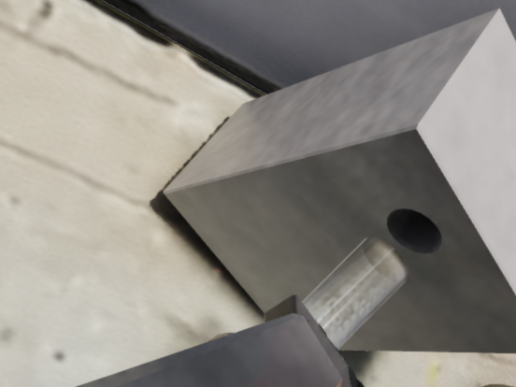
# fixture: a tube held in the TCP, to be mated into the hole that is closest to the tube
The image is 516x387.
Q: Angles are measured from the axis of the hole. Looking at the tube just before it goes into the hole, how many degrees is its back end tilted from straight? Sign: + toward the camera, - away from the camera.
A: -6°
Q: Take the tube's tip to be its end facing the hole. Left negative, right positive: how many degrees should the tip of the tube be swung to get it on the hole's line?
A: -11°
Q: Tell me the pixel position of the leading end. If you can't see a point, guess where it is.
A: (385, 260)
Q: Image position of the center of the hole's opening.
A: (414, 231)
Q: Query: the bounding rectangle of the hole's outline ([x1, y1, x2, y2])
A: [387, 208, 441, 253]
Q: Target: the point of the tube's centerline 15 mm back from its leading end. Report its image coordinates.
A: (332, 313)
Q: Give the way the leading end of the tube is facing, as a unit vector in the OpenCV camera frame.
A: [0.66, -0.65, 0.38]
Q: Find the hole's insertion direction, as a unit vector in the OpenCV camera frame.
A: [0.50, -0.72, 0.48]
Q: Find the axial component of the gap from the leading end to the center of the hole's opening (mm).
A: 9.4 mm
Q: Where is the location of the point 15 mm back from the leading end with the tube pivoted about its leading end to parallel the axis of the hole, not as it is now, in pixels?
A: (347, 319)
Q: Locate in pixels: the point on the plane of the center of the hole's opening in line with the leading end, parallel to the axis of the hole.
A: (407, 225)
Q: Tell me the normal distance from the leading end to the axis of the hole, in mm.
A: 1.7 mm
